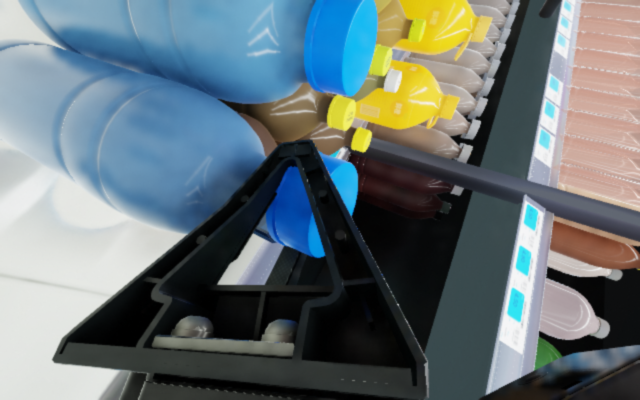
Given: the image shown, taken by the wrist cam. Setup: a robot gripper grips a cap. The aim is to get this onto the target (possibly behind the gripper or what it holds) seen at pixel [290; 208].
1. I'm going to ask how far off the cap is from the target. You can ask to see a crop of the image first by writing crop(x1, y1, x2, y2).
crop(160, 70, 380, 290)
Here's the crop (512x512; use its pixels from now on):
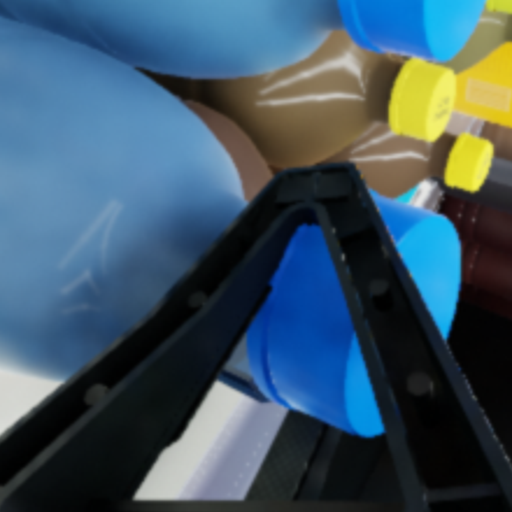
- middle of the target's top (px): (304, 321)
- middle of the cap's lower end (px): (325, 297)
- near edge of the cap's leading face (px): (262, 266)
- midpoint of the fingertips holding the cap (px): (354, 260)
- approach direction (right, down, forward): [-0.87, -0.36, 0.33]
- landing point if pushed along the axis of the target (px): (301, 286)

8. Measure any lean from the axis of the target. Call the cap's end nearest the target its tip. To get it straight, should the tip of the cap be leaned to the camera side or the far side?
Lean it 7.2° to the camera side.

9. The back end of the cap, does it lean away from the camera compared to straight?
No

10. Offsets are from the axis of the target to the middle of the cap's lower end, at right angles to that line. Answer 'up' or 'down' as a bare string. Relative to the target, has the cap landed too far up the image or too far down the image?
up

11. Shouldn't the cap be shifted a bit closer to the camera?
No

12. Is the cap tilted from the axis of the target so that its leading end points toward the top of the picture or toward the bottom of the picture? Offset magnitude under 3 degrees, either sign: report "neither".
neither

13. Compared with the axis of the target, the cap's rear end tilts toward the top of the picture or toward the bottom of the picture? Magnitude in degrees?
1.8 degrees up
